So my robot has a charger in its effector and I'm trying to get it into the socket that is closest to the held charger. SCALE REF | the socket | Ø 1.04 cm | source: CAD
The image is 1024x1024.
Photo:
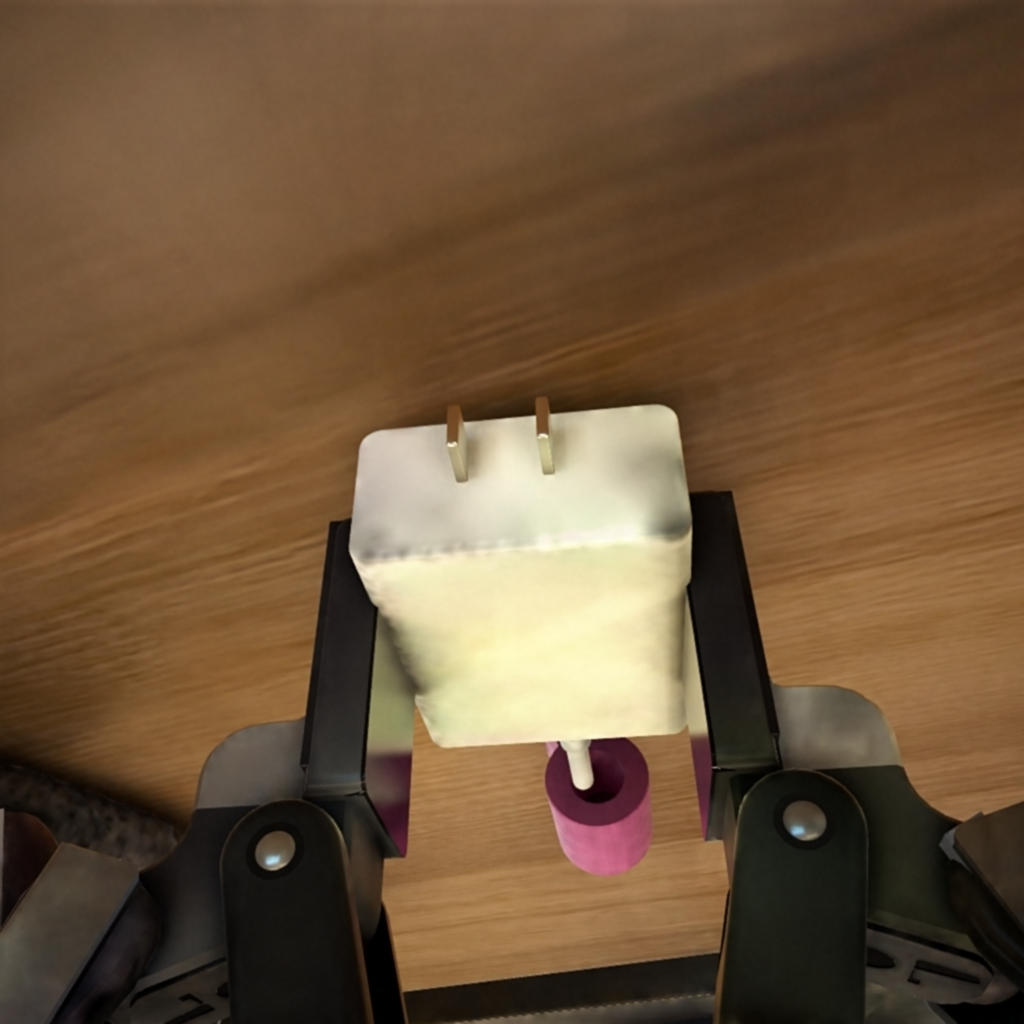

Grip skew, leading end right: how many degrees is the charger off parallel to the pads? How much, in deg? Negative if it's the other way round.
0

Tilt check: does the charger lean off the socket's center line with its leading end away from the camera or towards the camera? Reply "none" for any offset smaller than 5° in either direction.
none

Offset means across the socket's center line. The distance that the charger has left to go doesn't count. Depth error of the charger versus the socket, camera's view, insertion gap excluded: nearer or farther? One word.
nearer

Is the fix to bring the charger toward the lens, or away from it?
Away from the lens, 2.3 mm.

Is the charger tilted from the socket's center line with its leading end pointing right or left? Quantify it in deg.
0°

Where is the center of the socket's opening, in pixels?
[596, 776]

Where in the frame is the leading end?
[583, 779]

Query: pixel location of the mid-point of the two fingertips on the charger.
[535, 545]

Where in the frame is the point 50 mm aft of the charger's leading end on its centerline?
[557, 638]

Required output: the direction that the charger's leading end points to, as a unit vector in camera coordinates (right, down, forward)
[0.13, 0.61, 0.79]

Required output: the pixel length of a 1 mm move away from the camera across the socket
5.1

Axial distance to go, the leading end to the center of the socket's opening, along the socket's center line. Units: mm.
4.8 mm

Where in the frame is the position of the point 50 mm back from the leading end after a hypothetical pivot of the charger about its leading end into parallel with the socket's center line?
[555, 637]

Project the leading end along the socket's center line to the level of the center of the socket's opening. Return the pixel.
[585, 790]
